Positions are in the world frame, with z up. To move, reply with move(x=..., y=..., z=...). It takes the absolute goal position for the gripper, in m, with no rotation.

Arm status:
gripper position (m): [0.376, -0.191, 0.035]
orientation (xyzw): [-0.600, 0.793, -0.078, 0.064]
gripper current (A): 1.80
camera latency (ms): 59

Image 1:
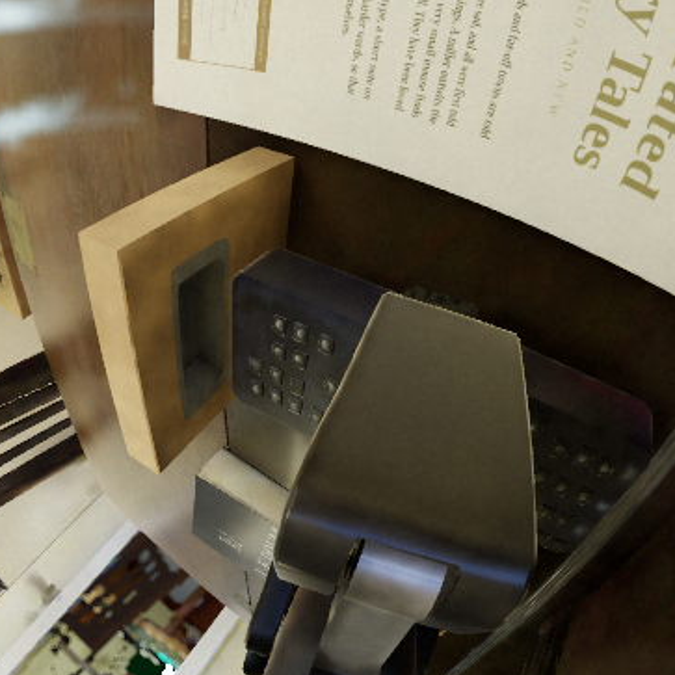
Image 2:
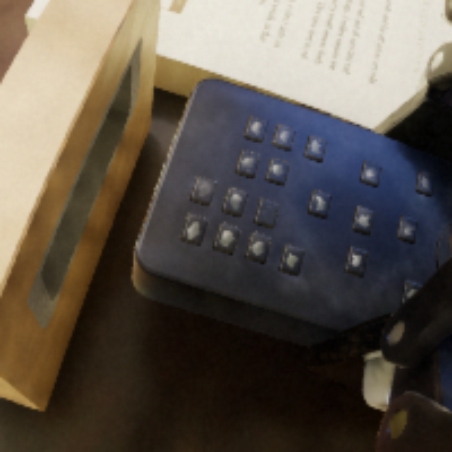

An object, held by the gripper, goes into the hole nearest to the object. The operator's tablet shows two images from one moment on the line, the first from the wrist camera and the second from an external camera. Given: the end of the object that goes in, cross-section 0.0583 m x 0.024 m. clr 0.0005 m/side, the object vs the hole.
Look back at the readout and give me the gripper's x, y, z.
[0.376, -0.191, 0.035]
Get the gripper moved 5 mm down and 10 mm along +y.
move(x=0.376, y=-0.181, z=0.030)
